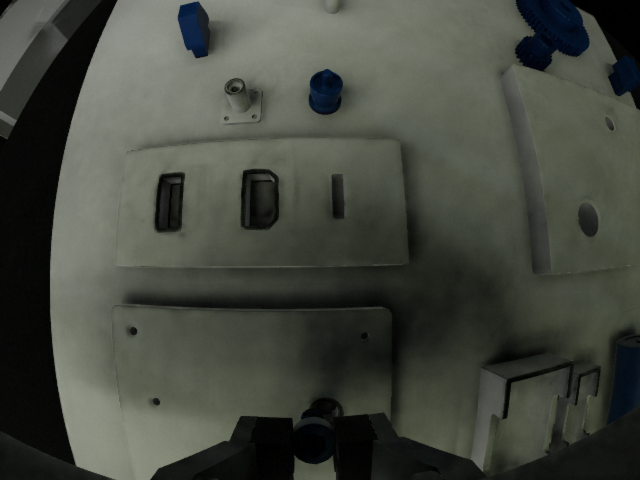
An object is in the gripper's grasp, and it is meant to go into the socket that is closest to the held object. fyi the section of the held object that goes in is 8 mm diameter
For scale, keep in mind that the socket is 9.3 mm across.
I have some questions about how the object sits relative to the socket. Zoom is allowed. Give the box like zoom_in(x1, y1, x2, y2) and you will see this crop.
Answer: zoom_in(250, 360, 370, 480)
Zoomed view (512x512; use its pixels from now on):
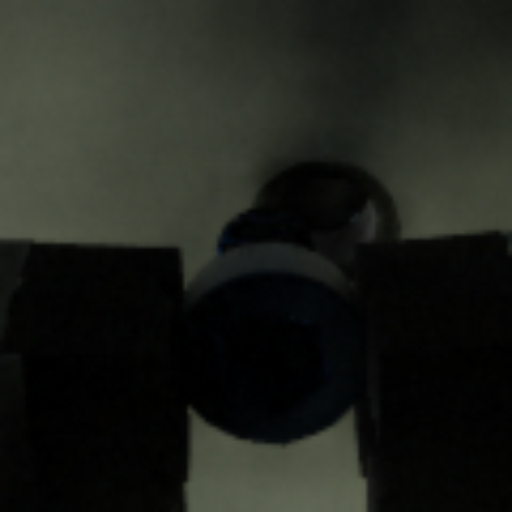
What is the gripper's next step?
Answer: Tilt the object's rear end 9.8° further from the camera, pivoting on its leading end. Move the object 5 mm to the right and 1 mm further from the camera. Then guide it straight in.
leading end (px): [265, 250]
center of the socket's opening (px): [324, 225]
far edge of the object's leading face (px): [268, 294]
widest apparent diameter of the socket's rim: 108 px
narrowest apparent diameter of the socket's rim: 93 px
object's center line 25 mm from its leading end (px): [270, 346]
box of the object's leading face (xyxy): [216, 205, 314, 294]
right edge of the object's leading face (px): [314, 247]
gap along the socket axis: 6 mm
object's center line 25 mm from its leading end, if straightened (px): [267, 401]
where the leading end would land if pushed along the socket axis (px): [265, 223]
